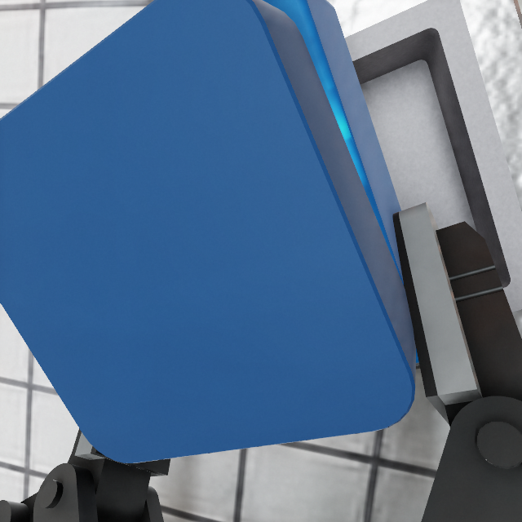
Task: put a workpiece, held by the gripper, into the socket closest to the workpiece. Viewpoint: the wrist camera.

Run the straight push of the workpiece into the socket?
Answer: No. Swing the workpiece's rear end 5° right and 16° toward the top of the picture, pivoting on its leading end. Move the workpiece 20.3 mm right and 1.5 mm toward the top of the picture. Then slide it straight in.
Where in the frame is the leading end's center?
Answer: (256, 208)
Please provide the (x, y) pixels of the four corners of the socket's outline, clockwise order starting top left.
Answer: (193, 124), (436, 26), (515, 296), (262, 355)
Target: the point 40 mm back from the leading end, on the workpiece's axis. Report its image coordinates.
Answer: (177, 267)
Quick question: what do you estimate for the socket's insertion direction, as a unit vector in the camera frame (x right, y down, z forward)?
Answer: [0.25, -0.08, 0.97]
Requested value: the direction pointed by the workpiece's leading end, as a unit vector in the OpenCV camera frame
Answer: [0.33, -0.36, 0.88]
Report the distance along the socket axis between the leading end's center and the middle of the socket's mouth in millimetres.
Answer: Hard to tell when looking along the axis: probably 4 to 17 mm. A side view would settle it.
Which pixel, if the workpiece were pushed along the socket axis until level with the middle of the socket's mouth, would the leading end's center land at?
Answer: (270, 210)
